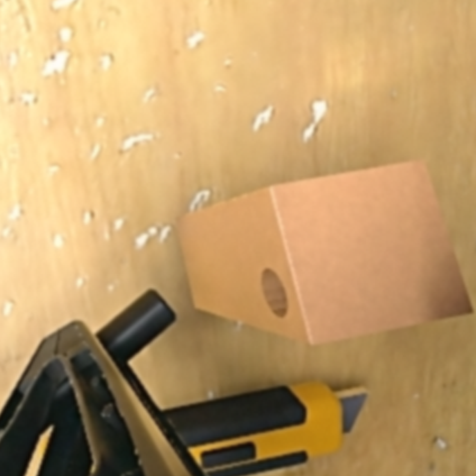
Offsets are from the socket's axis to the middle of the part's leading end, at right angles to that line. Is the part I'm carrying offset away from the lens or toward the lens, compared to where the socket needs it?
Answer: It's offset away from the lens.

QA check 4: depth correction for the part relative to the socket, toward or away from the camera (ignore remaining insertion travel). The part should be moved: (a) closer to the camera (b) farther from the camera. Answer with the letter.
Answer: a

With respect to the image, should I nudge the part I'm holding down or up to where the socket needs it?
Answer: down

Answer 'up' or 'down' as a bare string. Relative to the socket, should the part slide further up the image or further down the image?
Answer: down

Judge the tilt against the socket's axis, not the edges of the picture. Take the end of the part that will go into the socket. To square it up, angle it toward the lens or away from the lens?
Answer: Away from the lens

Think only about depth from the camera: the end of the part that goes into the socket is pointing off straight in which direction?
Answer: Toward the camera

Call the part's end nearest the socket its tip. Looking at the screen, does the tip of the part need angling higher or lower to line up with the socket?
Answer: Lower

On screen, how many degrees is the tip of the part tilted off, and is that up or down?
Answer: 28°, up
